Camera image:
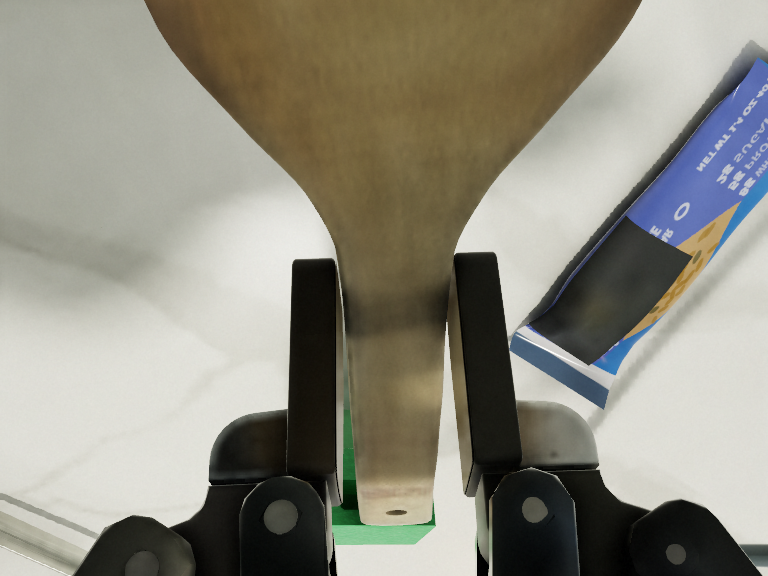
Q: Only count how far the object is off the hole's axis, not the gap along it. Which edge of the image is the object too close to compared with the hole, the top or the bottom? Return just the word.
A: bottom
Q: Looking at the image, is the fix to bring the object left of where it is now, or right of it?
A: The fix is to bring it left.
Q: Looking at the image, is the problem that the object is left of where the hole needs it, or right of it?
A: It's right of it.
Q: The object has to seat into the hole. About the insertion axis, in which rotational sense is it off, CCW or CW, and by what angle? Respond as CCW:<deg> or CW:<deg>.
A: CW:2
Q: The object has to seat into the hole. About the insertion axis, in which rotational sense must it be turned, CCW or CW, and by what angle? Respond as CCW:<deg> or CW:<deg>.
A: CCW:2
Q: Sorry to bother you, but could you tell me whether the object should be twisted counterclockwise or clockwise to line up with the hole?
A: Counterclockwise
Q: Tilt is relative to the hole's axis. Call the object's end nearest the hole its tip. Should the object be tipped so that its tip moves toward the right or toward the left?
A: Its tip should move toward the left.
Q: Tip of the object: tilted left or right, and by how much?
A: Right by 15°
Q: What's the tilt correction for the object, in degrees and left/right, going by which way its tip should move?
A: 15° left
